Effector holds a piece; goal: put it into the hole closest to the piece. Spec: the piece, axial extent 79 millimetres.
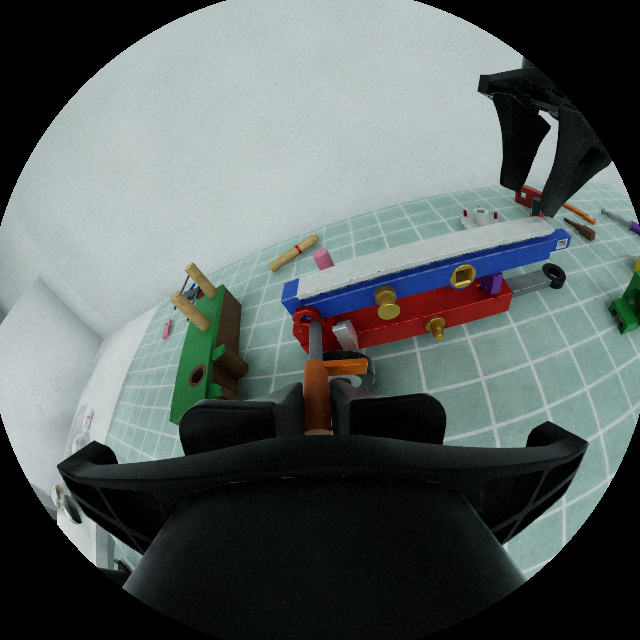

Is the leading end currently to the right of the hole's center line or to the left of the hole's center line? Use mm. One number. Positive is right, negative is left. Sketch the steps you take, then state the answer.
Leading end at (315, 322), hole at (306, 320)
Gap along the axis ≈ 1.5 mm
Pushed straight in, it lands at (315, 320)
Its miss has a component of 8.4 px right
Scale that way ≈ 1.44 px/mm
Offset = 8.4 / 1.44 = 5.8 mm
=> 5.8
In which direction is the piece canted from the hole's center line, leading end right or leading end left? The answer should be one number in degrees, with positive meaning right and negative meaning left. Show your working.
Leading end at (315, 322)
50 mm back along its center line: (316, 384)
If it were straight, that would be at (311, 389)
The difference has a component of 4.6 px right
At about 1.81 px/mm, that's 4.6 / 1.81 = 2.5 mm
Its rear end leans asin(2.5 / 50) = 3° that way, so its leading end points left
=> -3
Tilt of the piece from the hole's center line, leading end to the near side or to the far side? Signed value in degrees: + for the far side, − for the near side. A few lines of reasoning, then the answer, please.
Leading end at (315, 322)
50 mm back along its center line: (316, 384)
If it were straight, that would be at (311, 389)
The difference has a component of 5.1 px to the near side
At about 0.73 px/mm, that's 5.1 / 0.73 = 7.0 mm
Its rear end leans asin(7.0 / 50) = 8° that way, so its leading end points to the far side
=> 8
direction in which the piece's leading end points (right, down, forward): [-0.03, -0.66, 0.75]
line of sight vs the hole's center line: 50 degrees
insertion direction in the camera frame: [0.03, -0.76, 0.65]
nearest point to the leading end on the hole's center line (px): (306, 322)
